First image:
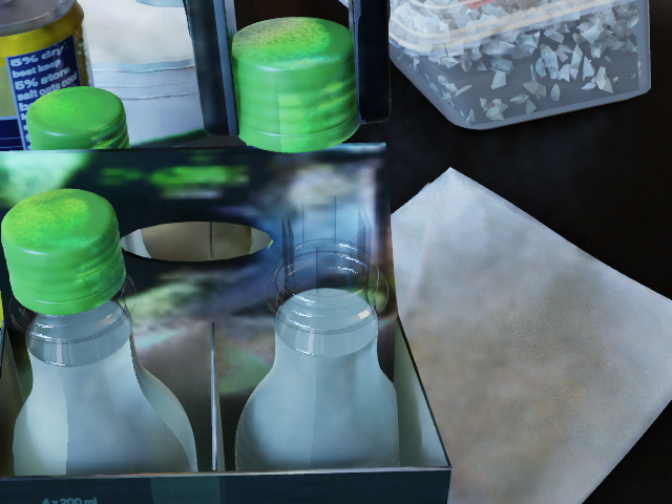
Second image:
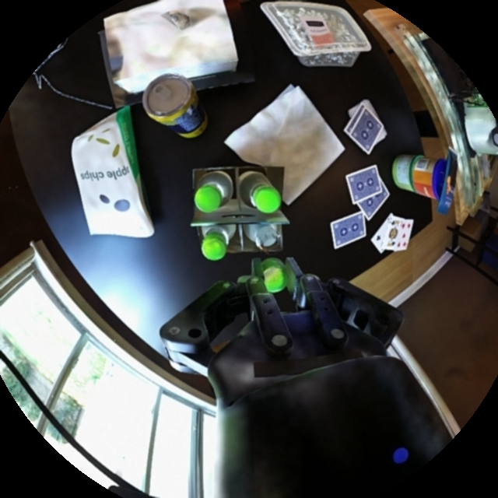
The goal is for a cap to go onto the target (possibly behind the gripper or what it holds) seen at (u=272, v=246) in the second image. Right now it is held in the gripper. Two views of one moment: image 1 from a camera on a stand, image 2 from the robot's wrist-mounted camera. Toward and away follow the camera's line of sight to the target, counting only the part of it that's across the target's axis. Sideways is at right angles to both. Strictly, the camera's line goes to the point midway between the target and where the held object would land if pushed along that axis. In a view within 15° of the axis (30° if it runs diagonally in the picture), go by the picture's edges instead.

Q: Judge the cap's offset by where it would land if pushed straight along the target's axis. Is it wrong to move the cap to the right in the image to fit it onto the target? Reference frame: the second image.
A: No
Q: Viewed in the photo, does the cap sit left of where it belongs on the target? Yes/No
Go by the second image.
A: Yes
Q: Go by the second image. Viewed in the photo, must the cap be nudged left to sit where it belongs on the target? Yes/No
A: No
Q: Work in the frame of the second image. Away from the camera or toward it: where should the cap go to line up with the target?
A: Toward it
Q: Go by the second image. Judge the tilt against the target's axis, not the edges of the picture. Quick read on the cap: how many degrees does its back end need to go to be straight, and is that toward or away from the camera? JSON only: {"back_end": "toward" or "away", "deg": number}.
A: {"back_end": "away", "deg": 4}
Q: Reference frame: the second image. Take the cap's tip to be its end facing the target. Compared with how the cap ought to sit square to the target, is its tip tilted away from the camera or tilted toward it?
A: Away from the camera
